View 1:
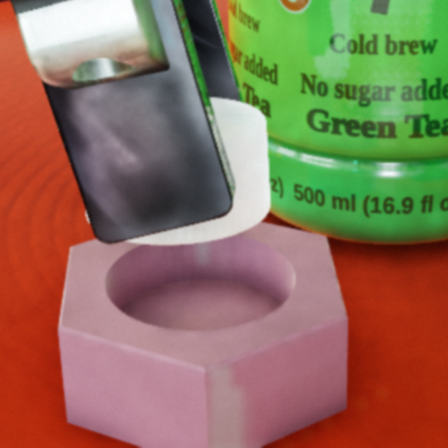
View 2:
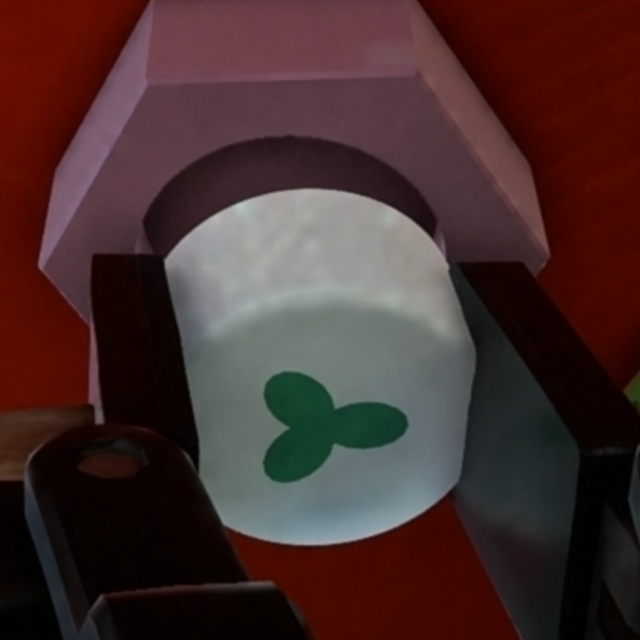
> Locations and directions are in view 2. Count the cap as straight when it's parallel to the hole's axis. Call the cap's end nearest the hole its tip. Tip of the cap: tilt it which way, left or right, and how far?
7° to the right
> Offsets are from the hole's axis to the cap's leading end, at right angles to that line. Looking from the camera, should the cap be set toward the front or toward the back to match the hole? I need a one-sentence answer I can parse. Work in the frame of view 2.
It should be set toward the back.
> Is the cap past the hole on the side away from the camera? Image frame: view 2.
No
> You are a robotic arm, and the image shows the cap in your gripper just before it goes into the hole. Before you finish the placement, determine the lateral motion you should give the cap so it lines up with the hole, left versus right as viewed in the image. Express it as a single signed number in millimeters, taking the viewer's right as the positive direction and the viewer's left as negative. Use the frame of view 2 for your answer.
-0.9 mm
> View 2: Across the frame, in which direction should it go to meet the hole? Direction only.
left
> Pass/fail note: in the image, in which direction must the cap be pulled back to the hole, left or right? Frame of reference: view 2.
Left
